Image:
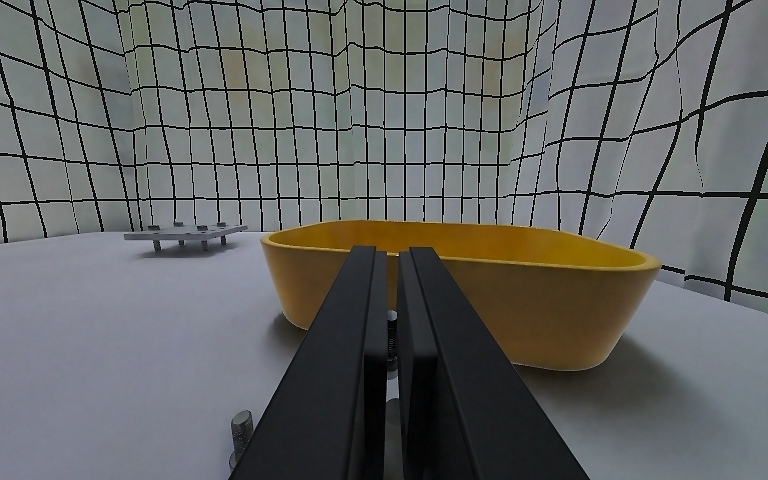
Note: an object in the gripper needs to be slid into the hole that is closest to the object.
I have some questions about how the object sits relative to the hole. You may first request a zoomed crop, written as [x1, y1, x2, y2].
[280, 270, 480, 470]
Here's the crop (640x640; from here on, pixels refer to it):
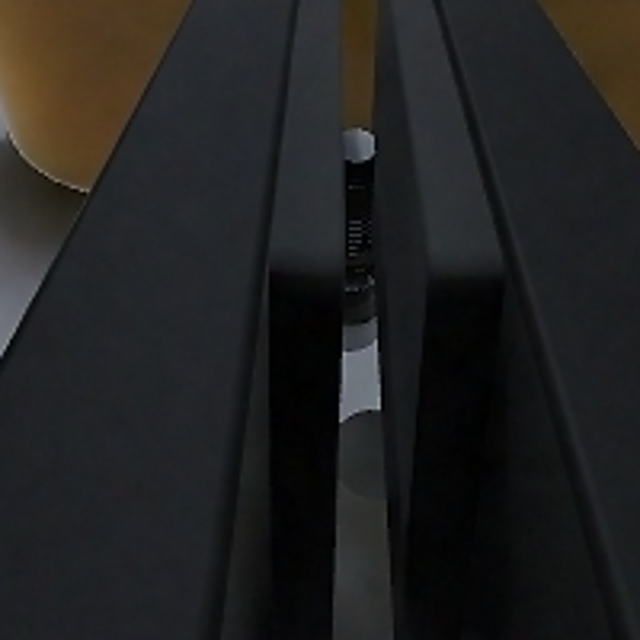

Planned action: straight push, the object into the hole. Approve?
No. Swing the object's tail end 20 degrees away from the camera, pivoting on its lower end. Move the object 0.003 m right and 0.002 m toward the camera. Then guide it straight in.

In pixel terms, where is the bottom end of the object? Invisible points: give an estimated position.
(347, 312)

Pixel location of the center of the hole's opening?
(376, 452)

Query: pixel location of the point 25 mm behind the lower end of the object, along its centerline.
(355, 153)

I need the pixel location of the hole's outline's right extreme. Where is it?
(424, 455)

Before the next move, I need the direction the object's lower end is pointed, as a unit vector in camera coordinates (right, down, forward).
[-0.02, 0.86, 0.51]

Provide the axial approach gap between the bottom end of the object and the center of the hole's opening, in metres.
0.015 m

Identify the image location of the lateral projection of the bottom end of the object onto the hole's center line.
(379, 329)

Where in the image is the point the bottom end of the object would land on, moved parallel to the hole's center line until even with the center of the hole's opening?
(345, 432)

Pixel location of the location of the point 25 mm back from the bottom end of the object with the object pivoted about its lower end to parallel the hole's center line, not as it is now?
(352, 94)
